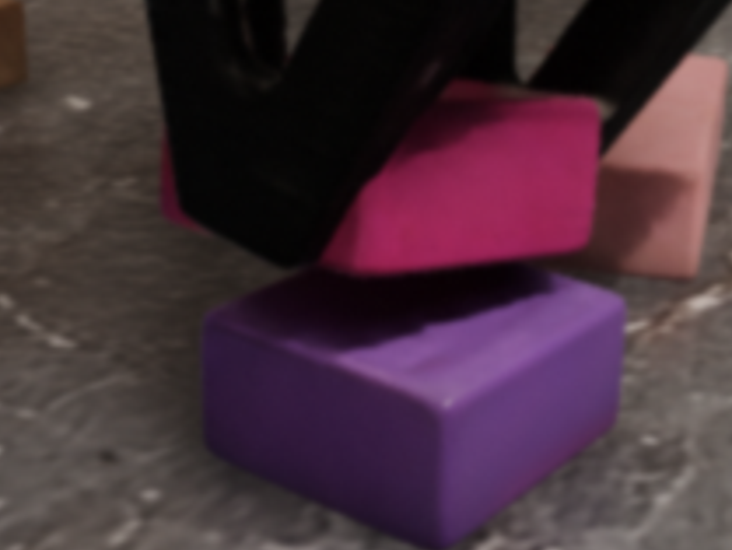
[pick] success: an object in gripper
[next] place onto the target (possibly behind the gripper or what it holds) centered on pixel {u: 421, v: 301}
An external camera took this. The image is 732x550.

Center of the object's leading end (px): (376, 237)
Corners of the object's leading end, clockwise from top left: (153, 221), (388, 205), (593, 254), (359, 281)
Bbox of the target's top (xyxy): [194, 221, 632, 406]
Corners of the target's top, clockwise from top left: (194, 309), (401, 221), (632, 293), (447, 406)
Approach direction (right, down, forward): [-0.07, 0.95, 0.31]
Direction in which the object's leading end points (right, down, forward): [-0.09, 0.99, 0.11]
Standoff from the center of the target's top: 0.0048 m
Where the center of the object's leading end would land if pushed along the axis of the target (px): (375, 282)
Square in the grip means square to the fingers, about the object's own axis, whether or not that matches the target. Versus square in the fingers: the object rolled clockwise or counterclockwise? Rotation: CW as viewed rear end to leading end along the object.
Clockwise
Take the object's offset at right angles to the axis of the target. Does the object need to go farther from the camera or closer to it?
Closer to the camera, by 4.1 mm.
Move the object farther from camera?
No
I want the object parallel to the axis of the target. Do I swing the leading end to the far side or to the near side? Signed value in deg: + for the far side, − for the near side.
12
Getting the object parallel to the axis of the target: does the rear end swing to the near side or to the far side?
Near side
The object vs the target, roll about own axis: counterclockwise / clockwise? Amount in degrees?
9° clockwise
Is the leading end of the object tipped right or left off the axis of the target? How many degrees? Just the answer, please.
3° left
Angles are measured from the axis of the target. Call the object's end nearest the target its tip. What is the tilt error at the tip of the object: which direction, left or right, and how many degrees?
Left, 3°
